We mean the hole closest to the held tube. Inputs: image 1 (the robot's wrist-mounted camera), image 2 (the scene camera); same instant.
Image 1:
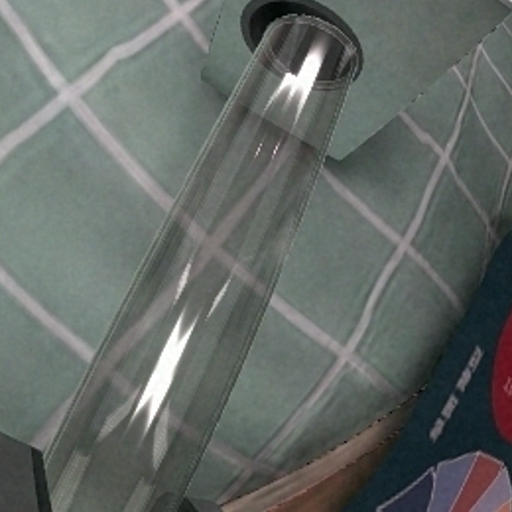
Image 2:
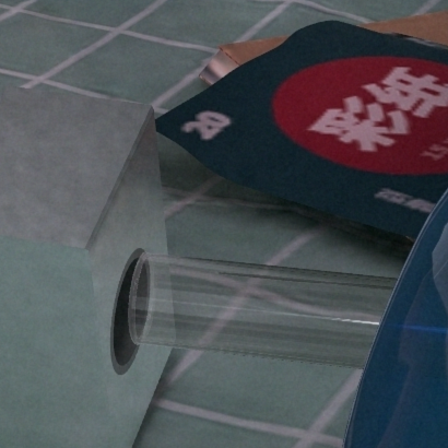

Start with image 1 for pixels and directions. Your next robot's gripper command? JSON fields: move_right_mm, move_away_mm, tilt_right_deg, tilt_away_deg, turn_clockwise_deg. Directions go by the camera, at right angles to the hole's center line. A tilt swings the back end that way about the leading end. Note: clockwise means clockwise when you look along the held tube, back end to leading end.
{"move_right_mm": -2.5, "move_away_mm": 1.9, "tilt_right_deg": -4, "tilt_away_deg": 1, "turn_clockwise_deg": 0}
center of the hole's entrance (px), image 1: [299, 45]
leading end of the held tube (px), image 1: [310, 51]
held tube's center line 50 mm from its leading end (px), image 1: [197, 299]
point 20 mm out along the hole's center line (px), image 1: [254, 122]
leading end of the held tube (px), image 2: [139, 297]
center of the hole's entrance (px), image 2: [130, 311]
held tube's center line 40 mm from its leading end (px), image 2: [330, 318]
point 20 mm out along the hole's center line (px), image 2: [223, 327]
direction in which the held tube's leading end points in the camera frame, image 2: [-0.96, -0.09, 0.27]
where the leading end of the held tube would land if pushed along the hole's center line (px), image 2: [133, 296]
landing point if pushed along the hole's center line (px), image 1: [313, 46]
